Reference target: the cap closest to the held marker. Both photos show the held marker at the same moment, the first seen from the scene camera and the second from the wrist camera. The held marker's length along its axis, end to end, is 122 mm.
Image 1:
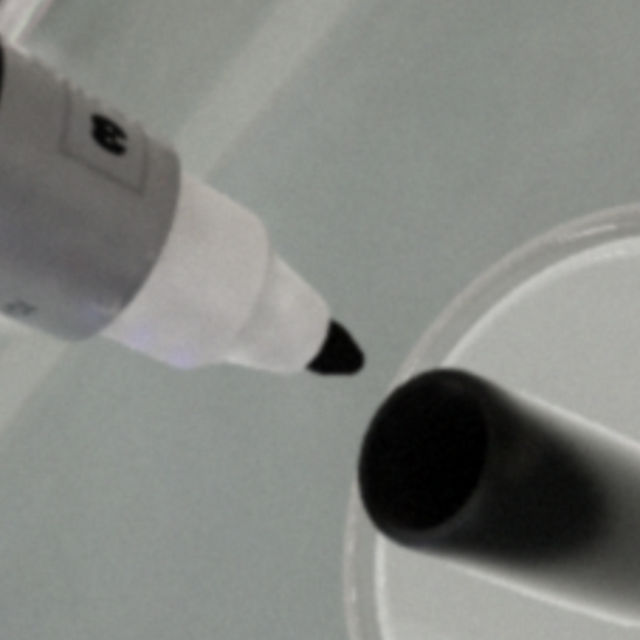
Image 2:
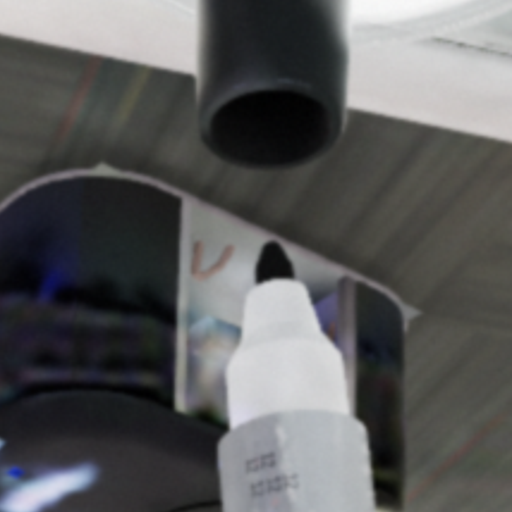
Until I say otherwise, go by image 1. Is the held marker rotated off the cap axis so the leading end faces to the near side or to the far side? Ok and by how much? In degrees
6 deg to the near side
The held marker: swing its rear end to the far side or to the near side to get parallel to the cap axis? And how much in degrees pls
6 deg to the near side
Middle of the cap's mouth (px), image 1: [425, 454]
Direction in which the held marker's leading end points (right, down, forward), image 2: [-0.05, -0.95, 0.32]
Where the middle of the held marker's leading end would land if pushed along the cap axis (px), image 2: [272, 154]
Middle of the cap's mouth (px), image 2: [270, 128]
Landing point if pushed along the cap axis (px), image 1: [449, 405]
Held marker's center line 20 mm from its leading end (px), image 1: [156, 260]
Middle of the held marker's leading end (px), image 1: [359, 365]
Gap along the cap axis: 12 mm
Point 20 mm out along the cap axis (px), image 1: [257, 388]
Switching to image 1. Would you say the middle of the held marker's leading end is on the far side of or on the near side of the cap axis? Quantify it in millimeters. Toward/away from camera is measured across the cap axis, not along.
0 mm
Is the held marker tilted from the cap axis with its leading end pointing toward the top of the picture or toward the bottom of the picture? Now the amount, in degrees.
3 deg down
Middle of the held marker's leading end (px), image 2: [271, 243]
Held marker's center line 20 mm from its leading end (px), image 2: [288, 406]
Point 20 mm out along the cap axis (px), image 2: [268, 286]
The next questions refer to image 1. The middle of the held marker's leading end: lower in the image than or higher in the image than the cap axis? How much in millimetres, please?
5 mm higher
